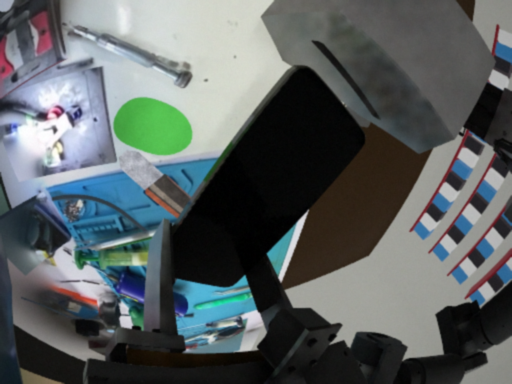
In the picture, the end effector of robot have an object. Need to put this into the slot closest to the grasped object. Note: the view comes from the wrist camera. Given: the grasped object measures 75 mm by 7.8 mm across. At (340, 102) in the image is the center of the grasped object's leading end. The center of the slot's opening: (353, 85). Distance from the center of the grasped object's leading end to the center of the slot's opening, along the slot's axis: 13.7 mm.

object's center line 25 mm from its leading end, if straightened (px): (315, 135)
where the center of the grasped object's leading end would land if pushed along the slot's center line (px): (353, 85)
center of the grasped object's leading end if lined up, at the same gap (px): (340, 102)
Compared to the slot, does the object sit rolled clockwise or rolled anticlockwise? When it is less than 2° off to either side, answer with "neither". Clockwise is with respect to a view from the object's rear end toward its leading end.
anticlockwise
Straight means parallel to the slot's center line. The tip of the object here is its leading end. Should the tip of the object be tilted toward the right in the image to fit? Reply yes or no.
no
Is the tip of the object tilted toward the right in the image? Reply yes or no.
yes
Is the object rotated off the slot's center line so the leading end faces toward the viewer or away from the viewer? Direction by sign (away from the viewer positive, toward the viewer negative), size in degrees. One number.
4
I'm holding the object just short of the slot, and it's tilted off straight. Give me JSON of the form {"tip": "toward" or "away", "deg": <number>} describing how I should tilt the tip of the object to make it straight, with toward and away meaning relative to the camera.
{"tip": "toward", "deg": 4}
